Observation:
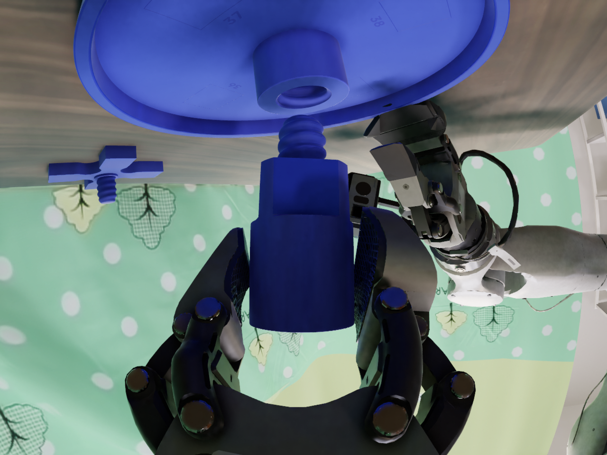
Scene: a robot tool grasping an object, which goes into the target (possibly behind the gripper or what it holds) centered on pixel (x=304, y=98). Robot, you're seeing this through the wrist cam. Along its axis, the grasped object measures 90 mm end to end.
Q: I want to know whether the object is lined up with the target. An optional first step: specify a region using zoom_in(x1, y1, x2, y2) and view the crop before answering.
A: zoom_in(140, 10, 450, 320)
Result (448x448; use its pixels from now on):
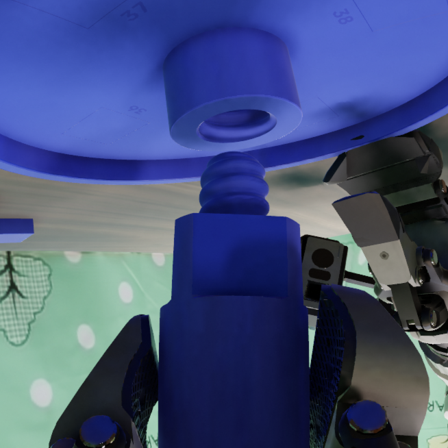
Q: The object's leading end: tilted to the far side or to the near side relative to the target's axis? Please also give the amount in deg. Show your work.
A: If it were straight, the object would be seen about 71° from end-on
It's seen about 59° from end-on
Its tail end leans 71 - 59 = 12° to the near side, so its leading end points to the far side
Answer: Far side, 12°
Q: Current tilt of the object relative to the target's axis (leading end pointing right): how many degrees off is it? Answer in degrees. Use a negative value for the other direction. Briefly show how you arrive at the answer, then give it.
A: Leading end at [233, 164]
50 mm back along its center line: [233, 314]
If it were straight, that would be at [256, 315]
The difference has a component of 21.1 px left
At about 3.28 px/mm, that's 21.1 / 3.28 = 6.4 mm
Its tail end leans asin(6.4 / 50) = 7° that way, so its leading end points right
Answer: 7
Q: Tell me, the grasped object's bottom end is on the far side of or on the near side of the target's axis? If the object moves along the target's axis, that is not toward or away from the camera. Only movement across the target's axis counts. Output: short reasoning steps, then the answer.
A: Leading end at [233, 164], target at [237, 127]
Gap along the axis ≈ 11.4 mm
Pushed straight in, it lands at [229, 132]
Its miss has a component of 4.0 px to the far side
Scale that way ≈ 1.16 px/mm
Offset = 4.0 / 1.16 = 3.4 mm
Answer: Far side
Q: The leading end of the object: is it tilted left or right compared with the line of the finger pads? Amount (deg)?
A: Right, 1°
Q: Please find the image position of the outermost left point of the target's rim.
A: [198, 133]
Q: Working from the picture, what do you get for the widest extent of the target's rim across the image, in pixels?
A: 79 px
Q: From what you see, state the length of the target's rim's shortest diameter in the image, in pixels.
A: 31 px
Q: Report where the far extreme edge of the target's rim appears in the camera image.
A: [239, 141]
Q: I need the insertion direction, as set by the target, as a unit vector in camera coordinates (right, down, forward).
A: [-0.14, -0.99, -0.02]
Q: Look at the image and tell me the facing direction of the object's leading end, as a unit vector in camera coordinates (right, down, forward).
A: [0.00, -0.98, 0.18]
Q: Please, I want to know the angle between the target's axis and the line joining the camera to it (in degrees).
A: 67°
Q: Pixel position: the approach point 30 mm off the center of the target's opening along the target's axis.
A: [251, 214]
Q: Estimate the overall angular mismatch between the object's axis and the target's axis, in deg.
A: 14°
